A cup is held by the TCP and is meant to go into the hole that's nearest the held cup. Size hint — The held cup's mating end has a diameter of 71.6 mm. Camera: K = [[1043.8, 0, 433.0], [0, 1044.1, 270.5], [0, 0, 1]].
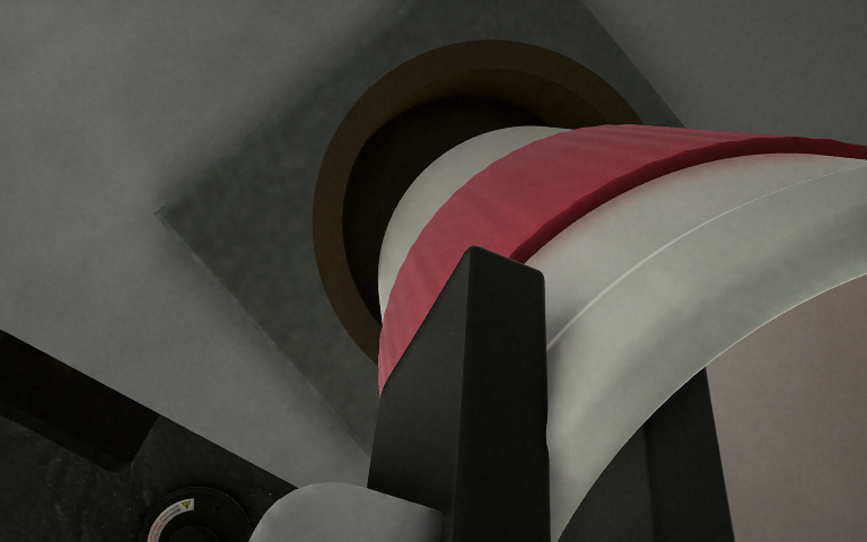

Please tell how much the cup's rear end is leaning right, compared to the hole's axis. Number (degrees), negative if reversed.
-0.8
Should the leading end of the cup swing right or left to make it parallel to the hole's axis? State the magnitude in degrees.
left, 0.8°
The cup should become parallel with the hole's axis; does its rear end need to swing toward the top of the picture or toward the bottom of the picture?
up
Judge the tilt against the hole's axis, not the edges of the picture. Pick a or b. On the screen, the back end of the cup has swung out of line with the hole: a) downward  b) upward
a
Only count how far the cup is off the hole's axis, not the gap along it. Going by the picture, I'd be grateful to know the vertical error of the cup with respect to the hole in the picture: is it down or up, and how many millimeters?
Down, 12 mm
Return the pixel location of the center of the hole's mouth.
(498, 224)
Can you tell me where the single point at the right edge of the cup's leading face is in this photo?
(666, 275)
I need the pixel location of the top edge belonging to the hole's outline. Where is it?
(498, 68)
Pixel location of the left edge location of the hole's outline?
(342, 222)
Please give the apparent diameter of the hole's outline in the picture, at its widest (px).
312 px
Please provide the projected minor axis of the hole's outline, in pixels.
302 px
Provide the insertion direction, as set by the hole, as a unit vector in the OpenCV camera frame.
[-0.16, 0.02, 0.99]
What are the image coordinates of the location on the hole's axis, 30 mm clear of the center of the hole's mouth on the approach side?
(529, 214)
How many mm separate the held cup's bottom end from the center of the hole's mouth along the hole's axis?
Unclear when looking along the axis: probably 4 to 30 mm. A look from the side would help.
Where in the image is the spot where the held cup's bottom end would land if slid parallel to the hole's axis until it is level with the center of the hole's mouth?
(509, 275)
